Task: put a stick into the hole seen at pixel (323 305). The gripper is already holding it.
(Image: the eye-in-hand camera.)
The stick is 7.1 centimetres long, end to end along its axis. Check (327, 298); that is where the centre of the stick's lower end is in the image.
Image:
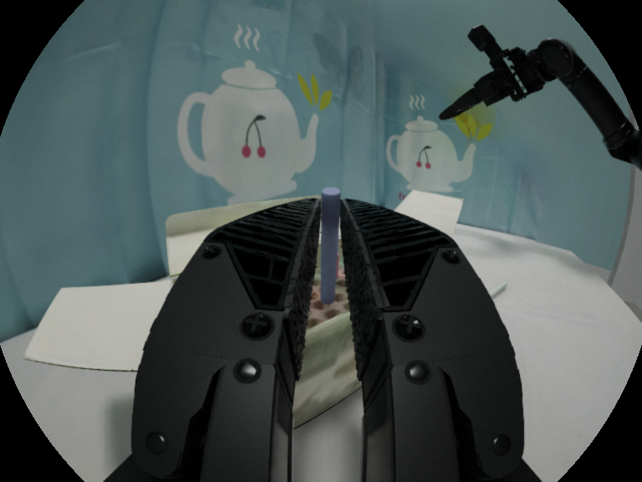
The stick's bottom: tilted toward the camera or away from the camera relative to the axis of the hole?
Away
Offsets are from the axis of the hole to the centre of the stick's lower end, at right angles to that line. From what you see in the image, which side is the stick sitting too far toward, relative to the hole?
The right
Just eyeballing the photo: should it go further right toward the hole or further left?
It should go further left.
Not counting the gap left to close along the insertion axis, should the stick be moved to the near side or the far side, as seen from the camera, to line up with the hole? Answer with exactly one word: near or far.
near
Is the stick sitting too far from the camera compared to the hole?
Yes
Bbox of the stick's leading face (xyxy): [320, 293, 334, 304]
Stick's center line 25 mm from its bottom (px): (328, 270)
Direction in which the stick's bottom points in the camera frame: [0.00, 0.78, 0.62]
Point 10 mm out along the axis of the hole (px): (323, 290)
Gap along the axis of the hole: 2.2 mm
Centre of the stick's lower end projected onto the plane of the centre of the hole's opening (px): (327, 301)
